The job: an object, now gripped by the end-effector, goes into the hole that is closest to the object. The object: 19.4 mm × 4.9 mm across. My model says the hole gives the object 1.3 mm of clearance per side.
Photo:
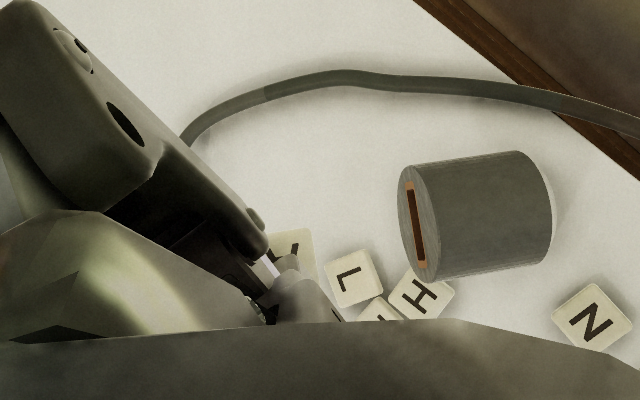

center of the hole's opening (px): (415, 224)
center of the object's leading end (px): (314, 261)
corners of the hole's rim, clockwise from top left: (406, 190), (413, 187), (425, 261), (418, 260)
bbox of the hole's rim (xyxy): [406, 187, 425, 261]
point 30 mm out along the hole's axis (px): (318, 240)
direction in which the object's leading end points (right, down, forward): [0.91, -0.12, 0.39]
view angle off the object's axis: 68°
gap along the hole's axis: 3.33 cm
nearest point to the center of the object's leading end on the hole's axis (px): (307, 241)
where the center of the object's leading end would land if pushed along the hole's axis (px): (426, 242)

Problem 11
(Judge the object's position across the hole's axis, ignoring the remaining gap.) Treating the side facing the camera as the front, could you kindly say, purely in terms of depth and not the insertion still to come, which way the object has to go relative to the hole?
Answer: Toward the back

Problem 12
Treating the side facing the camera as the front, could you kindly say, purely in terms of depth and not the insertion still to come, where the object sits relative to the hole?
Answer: In front of it

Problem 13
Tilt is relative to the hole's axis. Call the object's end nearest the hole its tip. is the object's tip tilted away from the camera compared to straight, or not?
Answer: yes

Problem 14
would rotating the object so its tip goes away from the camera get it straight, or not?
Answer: no

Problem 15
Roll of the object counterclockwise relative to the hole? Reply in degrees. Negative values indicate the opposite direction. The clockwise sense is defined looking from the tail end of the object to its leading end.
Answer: 2
